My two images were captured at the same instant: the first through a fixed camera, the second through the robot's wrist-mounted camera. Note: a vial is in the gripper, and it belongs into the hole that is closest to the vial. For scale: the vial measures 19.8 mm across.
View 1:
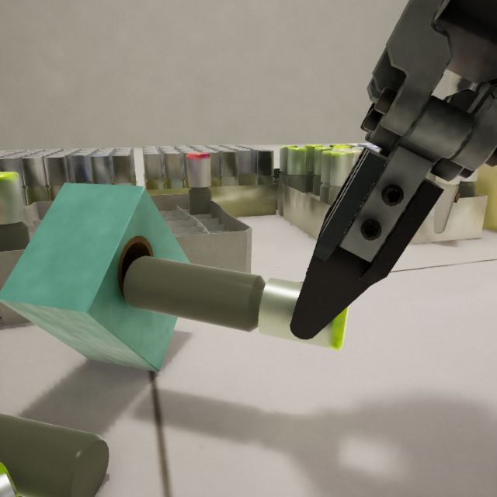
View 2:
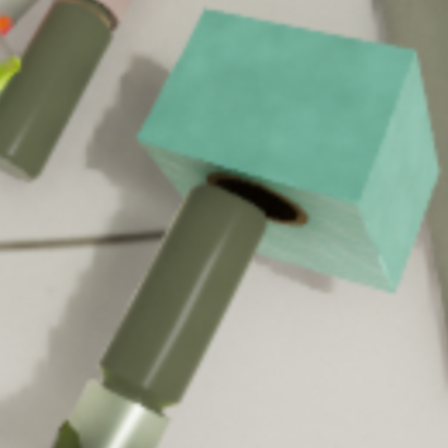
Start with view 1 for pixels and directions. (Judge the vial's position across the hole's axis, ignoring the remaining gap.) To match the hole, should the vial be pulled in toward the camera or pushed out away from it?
Pushed out
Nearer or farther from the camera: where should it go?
farther
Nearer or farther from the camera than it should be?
nearer
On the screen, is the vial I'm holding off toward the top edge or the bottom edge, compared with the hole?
bottom
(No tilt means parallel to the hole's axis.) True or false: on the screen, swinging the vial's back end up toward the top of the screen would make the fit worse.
False
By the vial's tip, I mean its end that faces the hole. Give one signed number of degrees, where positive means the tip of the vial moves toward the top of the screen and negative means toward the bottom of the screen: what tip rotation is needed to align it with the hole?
-3
